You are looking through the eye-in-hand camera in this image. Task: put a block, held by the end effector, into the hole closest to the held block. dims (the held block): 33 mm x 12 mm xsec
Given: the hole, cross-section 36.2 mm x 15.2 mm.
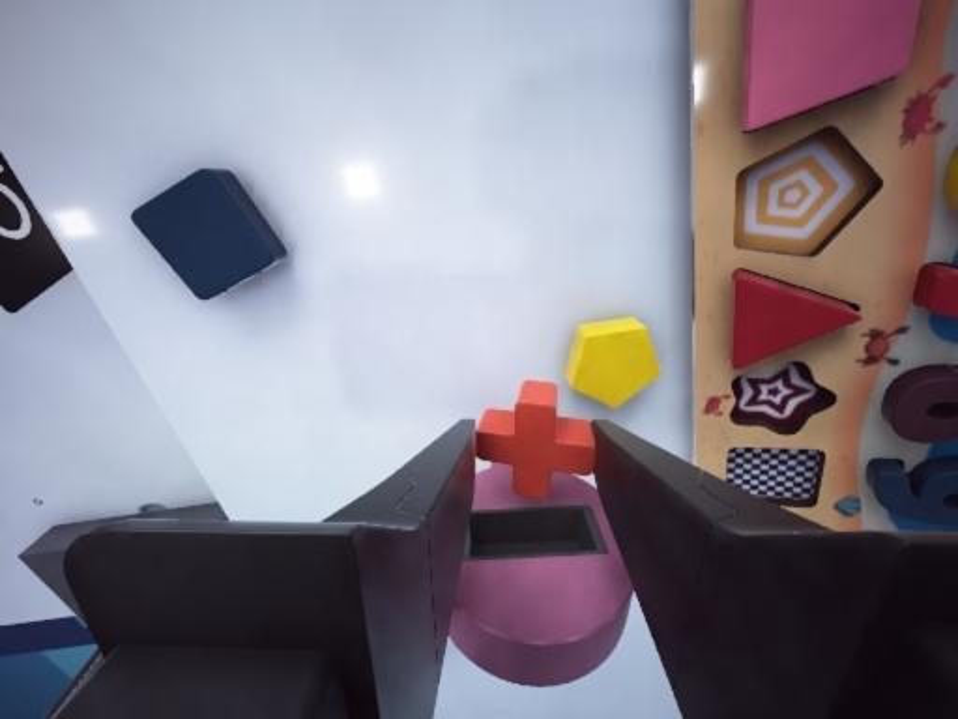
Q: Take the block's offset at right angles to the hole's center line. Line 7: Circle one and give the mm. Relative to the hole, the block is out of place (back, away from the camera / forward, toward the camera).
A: Back, away from the camera, 8 mm
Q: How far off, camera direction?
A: 8 mm too far from the camera.
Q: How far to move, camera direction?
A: 8 mm toward the camera.
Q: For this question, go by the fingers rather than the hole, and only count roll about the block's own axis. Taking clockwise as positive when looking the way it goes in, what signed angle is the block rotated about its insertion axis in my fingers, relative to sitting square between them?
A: 11°
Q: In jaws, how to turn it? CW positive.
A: -11°
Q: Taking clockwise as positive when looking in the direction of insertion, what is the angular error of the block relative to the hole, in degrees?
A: 16°
